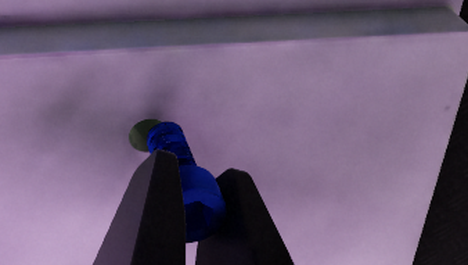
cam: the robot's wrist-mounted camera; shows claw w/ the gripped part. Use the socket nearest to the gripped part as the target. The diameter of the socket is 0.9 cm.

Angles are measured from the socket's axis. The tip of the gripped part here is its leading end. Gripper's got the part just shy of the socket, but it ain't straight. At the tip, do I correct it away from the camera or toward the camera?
Toward

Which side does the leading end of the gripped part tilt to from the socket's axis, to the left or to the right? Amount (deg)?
left, 2°

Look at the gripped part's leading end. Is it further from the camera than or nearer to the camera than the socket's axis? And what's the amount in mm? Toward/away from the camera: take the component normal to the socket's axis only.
nearer, 2.7 mm

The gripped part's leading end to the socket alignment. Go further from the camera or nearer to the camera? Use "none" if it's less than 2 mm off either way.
further

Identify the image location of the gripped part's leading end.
[164, 136]

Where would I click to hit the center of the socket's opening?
[149, 136]

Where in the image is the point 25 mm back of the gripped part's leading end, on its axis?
[187, 207]

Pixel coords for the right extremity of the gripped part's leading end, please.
[182, 131]

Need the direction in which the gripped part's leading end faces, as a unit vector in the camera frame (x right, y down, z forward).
[-0.16, -0.50, 0.85]

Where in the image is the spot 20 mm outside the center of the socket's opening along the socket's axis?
[162, 192]

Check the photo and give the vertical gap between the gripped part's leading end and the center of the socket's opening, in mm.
5.1 mm

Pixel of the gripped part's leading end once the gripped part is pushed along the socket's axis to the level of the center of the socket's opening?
[160, 123]

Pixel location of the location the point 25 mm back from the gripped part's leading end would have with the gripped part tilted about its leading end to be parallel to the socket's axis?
[184, 212]
